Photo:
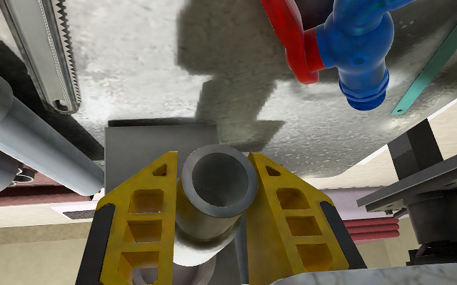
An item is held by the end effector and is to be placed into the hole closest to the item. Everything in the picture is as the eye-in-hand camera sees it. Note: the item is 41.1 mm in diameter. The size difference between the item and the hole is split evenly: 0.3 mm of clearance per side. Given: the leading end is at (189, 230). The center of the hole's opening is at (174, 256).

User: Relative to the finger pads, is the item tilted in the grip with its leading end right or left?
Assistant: left
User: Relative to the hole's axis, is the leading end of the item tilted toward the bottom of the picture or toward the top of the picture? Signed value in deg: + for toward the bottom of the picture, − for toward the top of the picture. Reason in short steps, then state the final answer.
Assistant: Leading end at (189, 230)
50 mm back along its center line: (204, 205)
If it were straight, that would be at (204, 213)
The difference has a component of 8.1 px toward the top of the picture
At about 2.1 px/mm, that's 8.1 / 2.1 = 3.9 mm
Its rear end leans asin(3.9 / 50) = 4° that way, so its leading end points toward the bottom of the picture
=> 4
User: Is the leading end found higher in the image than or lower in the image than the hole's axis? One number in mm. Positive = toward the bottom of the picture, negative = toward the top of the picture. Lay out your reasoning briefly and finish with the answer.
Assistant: Leading end at (189, 230), hole at (174, 256)
Gap along the axis ≈ 2.1 mm
Pushed straight in, it lands at (189, 231)
Its miss has a component of 25.5 px toward the top of the picture
Scale that way ≈ 1.72 px/mm
Offset = 25.5 / 1.72 = 14.8 mm
=> -14.8
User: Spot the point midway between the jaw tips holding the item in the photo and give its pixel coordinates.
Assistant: (212, 156)
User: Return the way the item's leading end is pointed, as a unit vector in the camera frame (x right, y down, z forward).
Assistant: [-0.24, 0.48, 0.84]
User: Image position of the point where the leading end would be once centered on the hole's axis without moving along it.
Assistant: (174, 255)
